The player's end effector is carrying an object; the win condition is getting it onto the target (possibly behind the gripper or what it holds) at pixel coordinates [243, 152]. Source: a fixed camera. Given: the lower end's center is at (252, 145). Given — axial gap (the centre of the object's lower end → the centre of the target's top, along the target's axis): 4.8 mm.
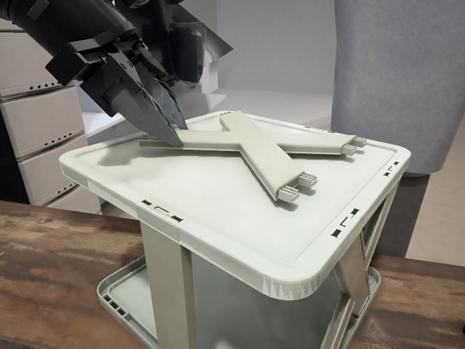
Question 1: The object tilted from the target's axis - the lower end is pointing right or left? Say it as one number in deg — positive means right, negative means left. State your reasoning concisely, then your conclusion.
Lower end at (252, 145)
10 mm back along its center line: (252, 135)
If it were straight, that would be at (252, 135)
The difference has a component of 0.1 px right
At about 1.05 px/mm, that's 0.1 / 1.05 = 0.1 mm
Its tail end leans asin(0.1 / 10) = 1° that way, so its lower end points left
So: -1
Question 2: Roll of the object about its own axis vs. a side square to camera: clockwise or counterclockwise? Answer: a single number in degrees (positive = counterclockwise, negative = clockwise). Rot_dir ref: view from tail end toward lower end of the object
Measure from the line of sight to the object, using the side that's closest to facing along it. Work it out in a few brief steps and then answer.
Across its lower end, its midline runs from (191, 128) to (335, 169)
Square to the camera, that would run from (165, 142) to (340, 148)
So it's rolled about 36° clockwise
So: -36
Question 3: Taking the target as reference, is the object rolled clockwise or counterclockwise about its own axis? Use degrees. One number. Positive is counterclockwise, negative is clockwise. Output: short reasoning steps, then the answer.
Across its lower end, its midline runs from (191, 128) to (335, 169)
Matched to the target, that would run from (191, 128) to (335, 169)
So it's rolled about 0°
So: 0
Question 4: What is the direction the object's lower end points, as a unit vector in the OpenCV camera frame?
[-0.02, 0.90, 0.43]
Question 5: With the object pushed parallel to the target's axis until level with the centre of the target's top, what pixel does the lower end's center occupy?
(251, 150)
